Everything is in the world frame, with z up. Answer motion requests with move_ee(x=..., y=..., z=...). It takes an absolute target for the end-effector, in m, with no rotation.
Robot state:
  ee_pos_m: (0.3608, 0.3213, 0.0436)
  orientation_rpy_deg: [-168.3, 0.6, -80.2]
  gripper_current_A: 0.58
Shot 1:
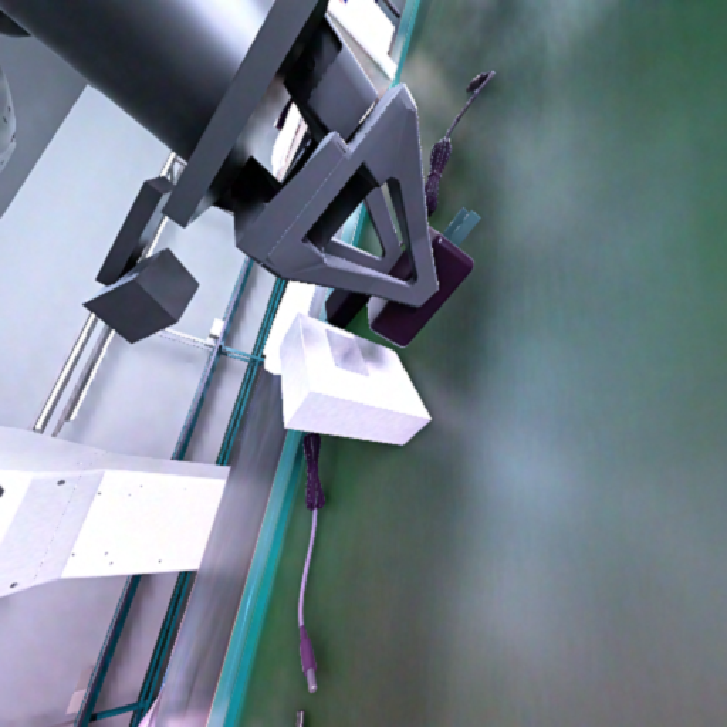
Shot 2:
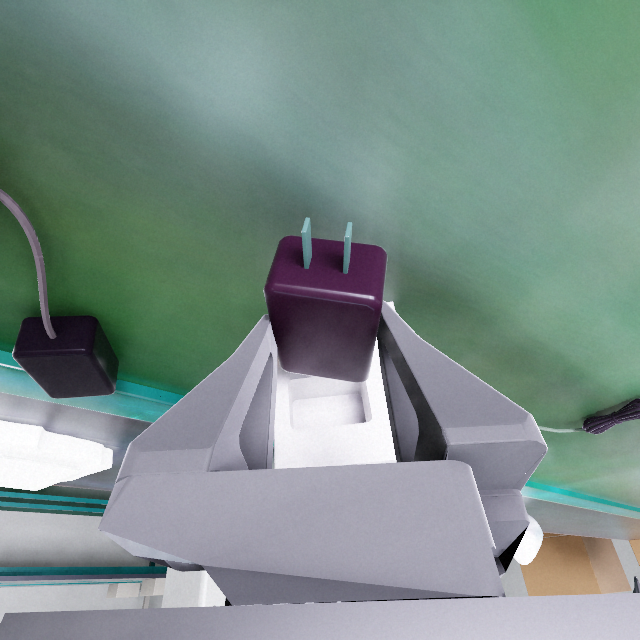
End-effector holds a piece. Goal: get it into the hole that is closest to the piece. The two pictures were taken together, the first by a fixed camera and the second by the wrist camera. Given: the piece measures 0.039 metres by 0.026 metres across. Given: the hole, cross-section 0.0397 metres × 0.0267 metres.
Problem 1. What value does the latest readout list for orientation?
[-168.3, 0.6, -80.2]
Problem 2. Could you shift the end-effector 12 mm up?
move_ee(x=0.3608, y=0.3213, z=0.0556)
